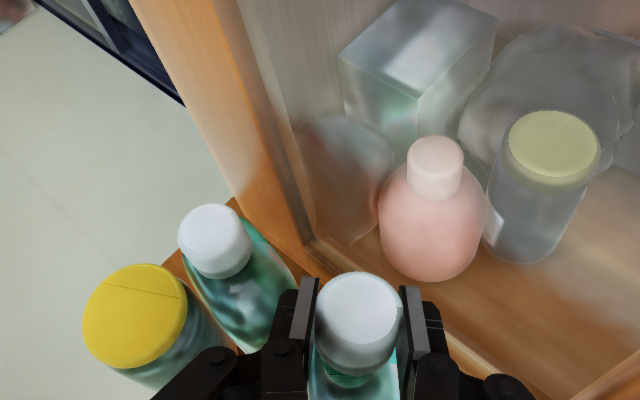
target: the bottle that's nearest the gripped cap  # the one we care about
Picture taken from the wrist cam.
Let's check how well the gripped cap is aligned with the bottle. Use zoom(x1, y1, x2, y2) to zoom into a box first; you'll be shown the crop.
zoom(270, 250, 420, 400)
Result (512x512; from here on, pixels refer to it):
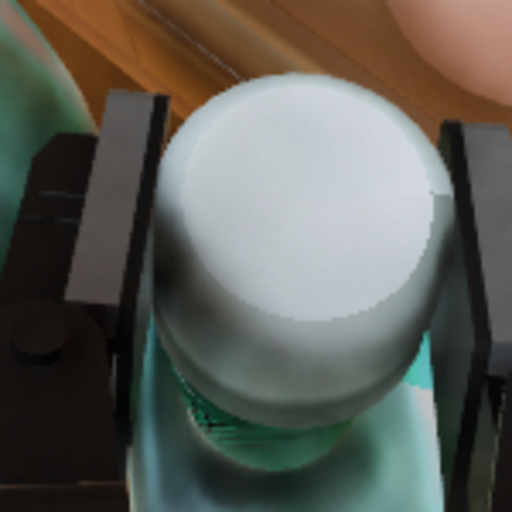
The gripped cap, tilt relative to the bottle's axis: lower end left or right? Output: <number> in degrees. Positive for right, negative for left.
-10
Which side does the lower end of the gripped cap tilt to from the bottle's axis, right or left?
Left
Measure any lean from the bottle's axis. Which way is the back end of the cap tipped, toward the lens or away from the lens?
Away from the lens
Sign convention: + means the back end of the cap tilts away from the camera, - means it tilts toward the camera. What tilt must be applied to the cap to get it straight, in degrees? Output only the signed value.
-2
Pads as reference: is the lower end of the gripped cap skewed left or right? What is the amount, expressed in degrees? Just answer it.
0 degrees
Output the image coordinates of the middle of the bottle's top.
(256, 330)
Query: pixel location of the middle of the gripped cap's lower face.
(289, 287)
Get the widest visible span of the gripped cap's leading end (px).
282 px
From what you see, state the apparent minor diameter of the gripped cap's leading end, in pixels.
265 px
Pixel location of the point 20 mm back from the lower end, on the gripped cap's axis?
(304, 214)
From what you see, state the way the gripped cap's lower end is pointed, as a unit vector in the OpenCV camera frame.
[-0.02, 0.58, 0.81]
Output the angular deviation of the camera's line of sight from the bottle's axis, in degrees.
16 degrees
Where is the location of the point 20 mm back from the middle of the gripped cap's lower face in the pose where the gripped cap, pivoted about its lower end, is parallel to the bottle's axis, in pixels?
(273, 229)
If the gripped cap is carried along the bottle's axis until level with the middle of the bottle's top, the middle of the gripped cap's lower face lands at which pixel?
(299, 323)
